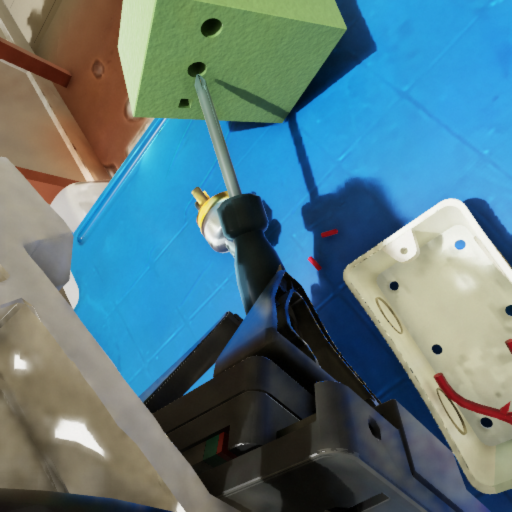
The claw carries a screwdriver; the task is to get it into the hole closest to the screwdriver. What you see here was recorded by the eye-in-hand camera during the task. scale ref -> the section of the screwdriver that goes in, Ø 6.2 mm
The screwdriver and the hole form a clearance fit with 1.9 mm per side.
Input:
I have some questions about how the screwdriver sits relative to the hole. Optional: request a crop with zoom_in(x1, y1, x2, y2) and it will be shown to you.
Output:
zoom_in(140, 50, 240, 150)
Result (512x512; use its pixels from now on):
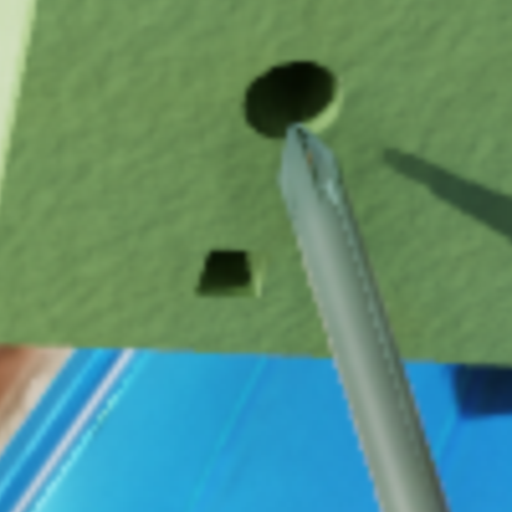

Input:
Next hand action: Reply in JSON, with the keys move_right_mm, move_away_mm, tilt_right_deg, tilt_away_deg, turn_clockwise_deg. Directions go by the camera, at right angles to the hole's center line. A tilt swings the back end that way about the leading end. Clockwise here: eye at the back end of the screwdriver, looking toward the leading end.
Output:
{"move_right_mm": 0.5, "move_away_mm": -0.2, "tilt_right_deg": -1, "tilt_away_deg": -6, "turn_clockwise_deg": 0}

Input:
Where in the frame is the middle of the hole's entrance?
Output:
(293, 101)

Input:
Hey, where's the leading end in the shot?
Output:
(295, 126)

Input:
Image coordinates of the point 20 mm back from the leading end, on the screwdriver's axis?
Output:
(352, 307)

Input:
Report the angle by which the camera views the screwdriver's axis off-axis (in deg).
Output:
54

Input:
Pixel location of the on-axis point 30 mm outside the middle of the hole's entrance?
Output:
(367, 357)

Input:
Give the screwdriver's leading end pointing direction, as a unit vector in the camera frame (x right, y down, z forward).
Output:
[-0.30, -0.94, 0.18]

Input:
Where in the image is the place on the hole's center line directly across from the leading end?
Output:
(300, 124)

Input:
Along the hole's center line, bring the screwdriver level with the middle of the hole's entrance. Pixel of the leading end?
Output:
(288, 104)

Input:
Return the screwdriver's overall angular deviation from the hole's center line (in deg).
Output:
6
